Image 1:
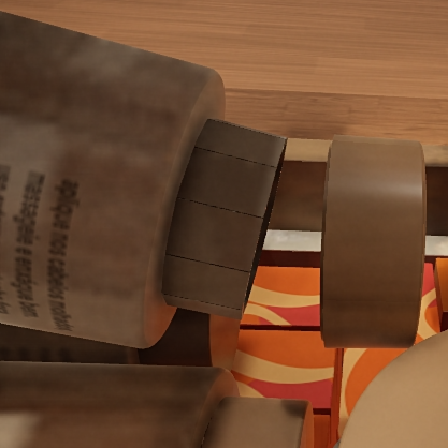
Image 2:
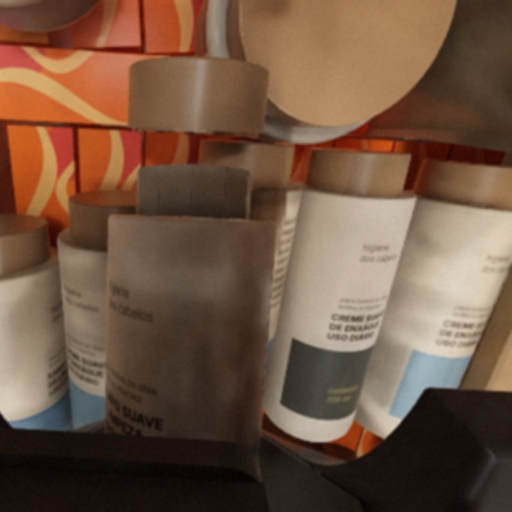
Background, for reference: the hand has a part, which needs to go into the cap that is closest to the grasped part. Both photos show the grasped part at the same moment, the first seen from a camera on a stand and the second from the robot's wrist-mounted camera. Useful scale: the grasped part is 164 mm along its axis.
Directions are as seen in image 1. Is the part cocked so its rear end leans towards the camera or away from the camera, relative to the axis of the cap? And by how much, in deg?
towards, 7°
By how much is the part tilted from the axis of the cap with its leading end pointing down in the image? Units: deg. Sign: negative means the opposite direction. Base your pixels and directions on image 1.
+11
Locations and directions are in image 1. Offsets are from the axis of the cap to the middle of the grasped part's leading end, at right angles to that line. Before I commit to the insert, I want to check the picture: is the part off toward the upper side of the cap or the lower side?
It's off toward the upper side in the picture.
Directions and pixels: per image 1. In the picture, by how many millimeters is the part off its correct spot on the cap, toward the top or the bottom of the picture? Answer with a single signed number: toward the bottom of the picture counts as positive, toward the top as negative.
-2.3 mm
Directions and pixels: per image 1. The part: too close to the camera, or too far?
Too close
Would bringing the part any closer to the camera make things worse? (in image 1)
Yes
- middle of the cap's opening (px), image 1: [327, 240]
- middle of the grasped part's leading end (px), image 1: [265, 227]
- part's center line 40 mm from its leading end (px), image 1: [64, 181]
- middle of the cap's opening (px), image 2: [194, 132]
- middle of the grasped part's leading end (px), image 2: [193, 172]
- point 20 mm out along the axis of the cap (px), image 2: [191, 191]
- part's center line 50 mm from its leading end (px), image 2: [187, 312]
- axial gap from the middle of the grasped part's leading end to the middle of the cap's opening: 13.0 mm
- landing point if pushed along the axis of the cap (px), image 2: [196, 133]
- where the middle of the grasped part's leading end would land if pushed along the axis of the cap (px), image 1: [327, 229]
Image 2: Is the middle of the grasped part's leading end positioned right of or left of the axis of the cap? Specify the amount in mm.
right, 0.6 mm
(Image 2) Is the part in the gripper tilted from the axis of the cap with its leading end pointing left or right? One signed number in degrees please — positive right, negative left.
-1
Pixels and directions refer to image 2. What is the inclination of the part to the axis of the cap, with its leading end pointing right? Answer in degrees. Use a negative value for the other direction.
-1
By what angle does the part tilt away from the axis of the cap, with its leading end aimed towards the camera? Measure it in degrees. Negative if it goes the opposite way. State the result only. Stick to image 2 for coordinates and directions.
-12
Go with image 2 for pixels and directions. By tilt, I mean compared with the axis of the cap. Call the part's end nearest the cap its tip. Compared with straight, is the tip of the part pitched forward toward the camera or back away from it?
The tip is pitched back away from the camera.
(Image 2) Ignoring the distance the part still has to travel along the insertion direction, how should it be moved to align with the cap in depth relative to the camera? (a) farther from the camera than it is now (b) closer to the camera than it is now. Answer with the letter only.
a
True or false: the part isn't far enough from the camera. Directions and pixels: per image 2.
True
